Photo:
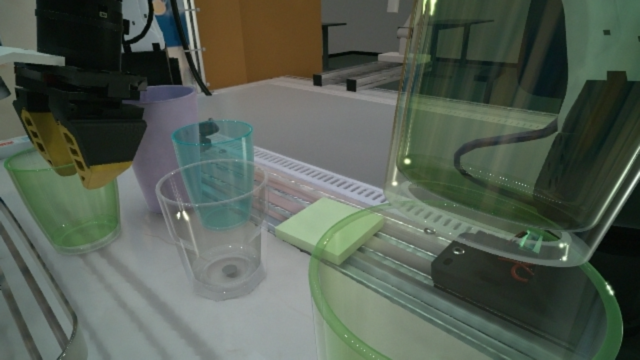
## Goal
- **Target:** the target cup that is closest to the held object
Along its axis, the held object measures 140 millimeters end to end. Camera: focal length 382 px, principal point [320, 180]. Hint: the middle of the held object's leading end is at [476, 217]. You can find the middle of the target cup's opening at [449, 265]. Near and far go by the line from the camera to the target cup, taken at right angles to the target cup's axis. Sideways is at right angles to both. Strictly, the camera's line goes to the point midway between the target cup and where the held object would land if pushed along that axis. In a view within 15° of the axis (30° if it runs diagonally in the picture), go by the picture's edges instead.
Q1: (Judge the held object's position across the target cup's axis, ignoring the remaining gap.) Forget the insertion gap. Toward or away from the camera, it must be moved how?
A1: Toward the camera
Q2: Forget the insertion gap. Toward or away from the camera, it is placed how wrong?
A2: Too far away from the camera
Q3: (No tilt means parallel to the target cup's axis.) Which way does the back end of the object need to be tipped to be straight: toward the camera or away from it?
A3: The back end needs to be tipped toward the camera.
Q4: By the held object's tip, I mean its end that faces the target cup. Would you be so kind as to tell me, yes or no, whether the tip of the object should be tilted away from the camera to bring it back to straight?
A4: Yes
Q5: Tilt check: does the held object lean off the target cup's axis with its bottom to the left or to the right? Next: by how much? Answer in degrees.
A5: 9.1° left
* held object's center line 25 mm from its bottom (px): [504, 139]
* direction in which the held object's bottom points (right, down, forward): [-0.22, 0.94, 0.26]
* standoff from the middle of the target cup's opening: 9.3 mm
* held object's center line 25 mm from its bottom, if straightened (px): [489, 141]
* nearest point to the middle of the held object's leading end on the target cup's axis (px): [453, 238]
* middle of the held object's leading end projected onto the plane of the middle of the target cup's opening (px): [472, 243]
